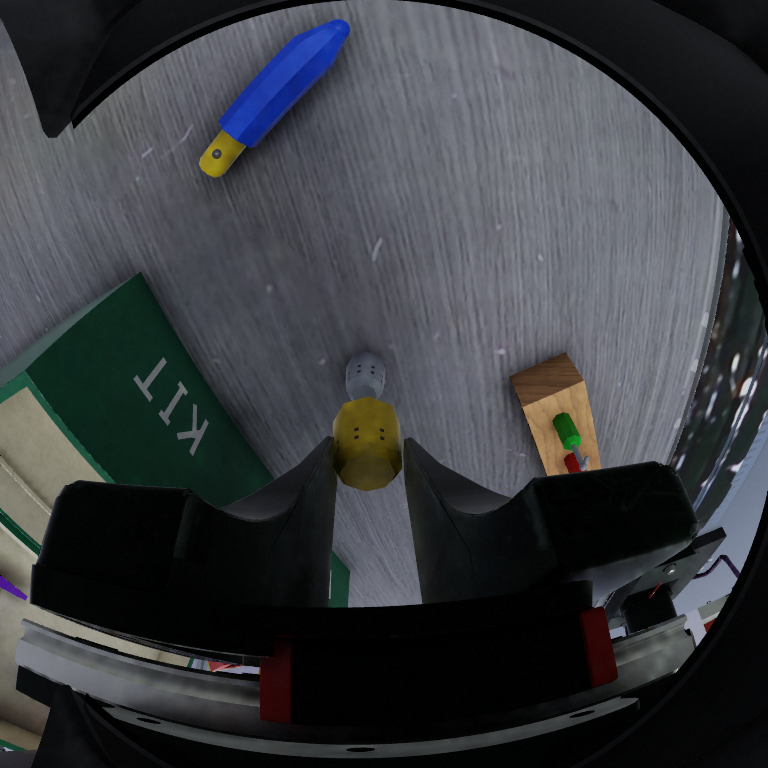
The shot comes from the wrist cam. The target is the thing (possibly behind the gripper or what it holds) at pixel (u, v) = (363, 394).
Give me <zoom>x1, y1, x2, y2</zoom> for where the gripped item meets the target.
<zoom>290, 350, 440, 500</zoom>
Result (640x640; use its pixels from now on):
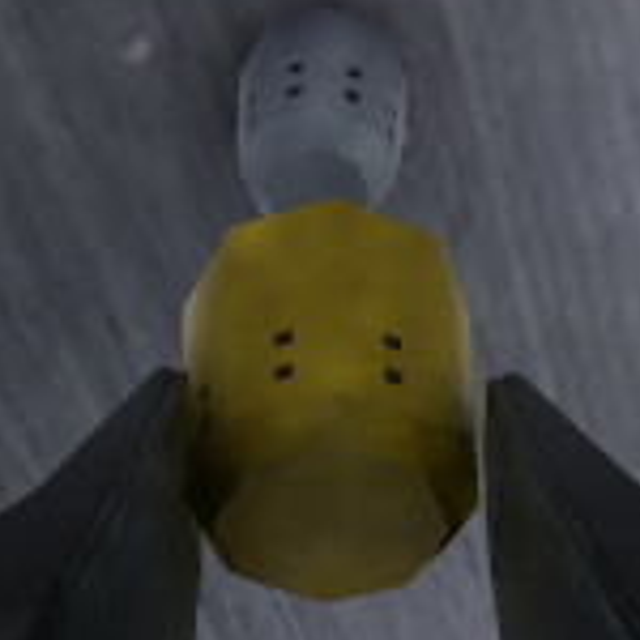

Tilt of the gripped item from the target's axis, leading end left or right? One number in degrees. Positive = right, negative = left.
-3

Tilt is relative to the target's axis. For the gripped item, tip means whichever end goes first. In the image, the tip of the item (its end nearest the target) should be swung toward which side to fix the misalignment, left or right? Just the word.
right

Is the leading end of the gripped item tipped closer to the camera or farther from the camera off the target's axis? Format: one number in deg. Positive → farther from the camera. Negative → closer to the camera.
2

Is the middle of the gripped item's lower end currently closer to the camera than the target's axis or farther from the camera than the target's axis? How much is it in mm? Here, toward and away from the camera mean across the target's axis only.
0 mm

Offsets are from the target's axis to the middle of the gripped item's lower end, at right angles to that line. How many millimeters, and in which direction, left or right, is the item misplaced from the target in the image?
2 mm, right

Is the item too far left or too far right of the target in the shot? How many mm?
Right, 2 mm
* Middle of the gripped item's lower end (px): (326, 311)
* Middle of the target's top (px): (315, 191)
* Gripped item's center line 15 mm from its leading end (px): (329, 420)
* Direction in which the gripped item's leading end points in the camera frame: [-0.05, -0.56, 0.83]

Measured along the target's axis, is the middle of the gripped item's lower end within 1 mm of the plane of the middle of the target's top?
No
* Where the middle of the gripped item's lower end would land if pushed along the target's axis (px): (333, 192)
